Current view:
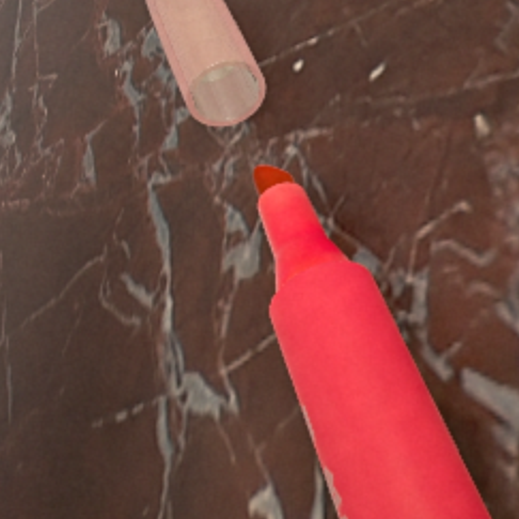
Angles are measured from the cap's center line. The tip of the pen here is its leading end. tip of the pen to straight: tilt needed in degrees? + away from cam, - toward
-2°
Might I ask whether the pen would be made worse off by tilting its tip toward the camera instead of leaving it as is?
No
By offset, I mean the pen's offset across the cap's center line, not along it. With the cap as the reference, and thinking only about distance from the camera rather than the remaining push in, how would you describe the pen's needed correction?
Closer to the camera
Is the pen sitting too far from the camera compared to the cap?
Yes
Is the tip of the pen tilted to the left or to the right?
The tip is tilted to the right.
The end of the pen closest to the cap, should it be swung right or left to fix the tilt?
It should be swung left.
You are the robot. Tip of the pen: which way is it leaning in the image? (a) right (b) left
a
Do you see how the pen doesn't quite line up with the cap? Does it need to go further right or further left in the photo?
It needs to go further left.
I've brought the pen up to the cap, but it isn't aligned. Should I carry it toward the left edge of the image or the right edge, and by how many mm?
The left edge, 1.1 mm
